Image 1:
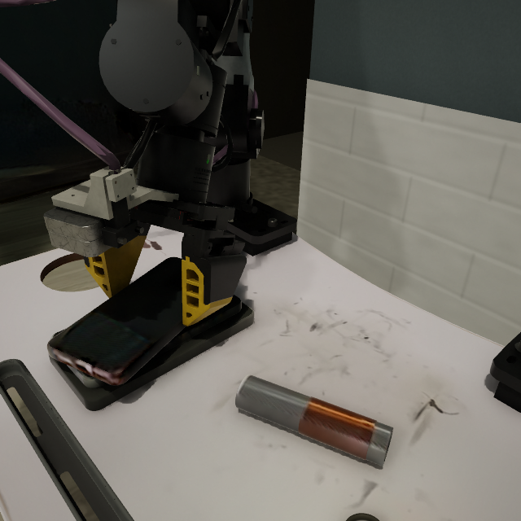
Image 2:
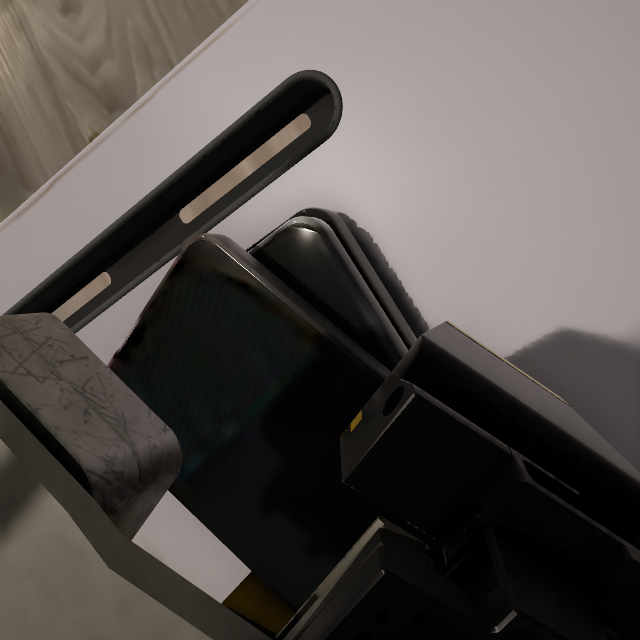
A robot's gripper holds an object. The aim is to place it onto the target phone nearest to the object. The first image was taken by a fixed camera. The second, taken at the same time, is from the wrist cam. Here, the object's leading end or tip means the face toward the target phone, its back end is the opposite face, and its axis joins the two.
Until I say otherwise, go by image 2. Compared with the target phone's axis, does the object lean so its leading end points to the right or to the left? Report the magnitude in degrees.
left, 1.0°
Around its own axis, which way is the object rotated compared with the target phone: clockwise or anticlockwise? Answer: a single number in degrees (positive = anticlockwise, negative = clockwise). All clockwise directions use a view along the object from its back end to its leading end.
19.1
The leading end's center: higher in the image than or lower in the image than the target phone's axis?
higher
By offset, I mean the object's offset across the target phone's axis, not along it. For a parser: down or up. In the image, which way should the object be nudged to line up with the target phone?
down
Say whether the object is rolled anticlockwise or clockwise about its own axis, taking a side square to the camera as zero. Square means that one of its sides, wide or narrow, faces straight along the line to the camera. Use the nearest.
anticlockwise
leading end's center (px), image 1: (150, 314)
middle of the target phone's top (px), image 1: (151, 317)
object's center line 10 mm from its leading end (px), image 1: (149, 304)
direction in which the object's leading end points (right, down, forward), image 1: [-0.02, 0.87, 0.49]
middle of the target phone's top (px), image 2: (347, 483)
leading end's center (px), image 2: (342, 485)
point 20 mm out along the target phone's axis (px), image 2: (323, 507)
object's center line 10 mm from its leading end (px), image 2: (331, 496)
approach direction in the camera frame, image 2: [0.36, -0.10, 0.93]
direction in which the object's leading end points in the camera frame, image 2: [0.35, -0.10, 0.93]
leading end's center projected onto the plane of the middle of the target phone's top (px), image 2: (346, 481)
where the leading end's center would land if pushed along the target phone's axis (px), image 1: (150, 317)
